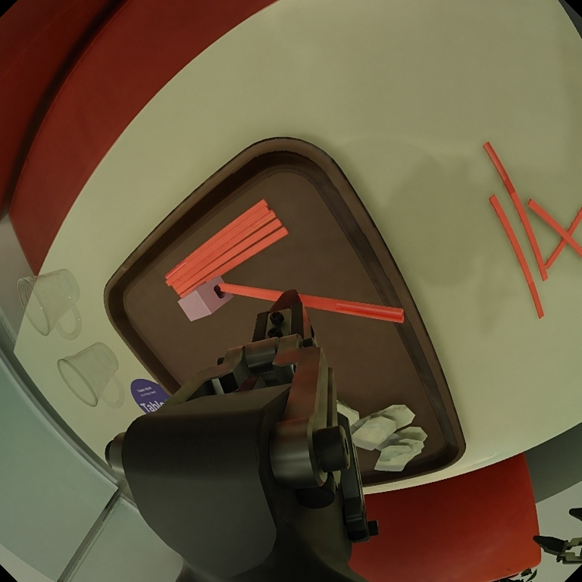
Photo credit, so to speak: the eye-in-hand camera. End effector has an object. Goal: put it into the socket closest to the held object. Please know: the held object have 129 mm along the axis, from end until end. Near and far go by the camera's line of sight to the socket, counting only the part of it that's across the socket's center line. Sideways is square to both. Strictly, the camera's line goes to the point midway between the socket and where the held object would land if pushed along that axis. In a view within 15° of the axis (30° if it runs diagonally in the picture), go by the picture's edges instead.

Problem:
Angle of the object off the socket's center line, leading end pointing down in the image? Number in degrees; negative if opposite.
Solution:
-19

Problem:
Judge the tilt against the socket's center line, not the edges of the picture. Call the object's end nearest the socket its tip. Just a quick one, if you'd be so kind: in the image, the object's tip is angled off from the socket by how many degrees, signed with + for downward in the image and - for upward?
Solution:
-19°

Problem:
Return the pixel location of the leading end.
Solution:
(221, 287)

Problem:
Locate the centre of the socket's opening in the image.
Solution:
(219, 291)

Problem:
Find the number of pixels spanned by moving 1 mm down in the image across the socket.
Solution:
1.4

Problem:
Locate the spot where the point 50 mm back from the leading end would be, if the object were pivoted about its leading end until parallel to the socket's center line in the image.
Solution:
(260, 267)

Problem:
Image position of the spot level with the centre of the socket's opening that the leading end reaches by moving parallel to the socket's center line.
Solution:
(217, 288)

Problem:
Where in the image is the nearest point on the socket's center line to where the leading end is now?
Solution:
(223, 289)

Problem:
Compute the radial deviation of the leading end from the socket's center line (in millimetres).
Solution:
2.4 mm
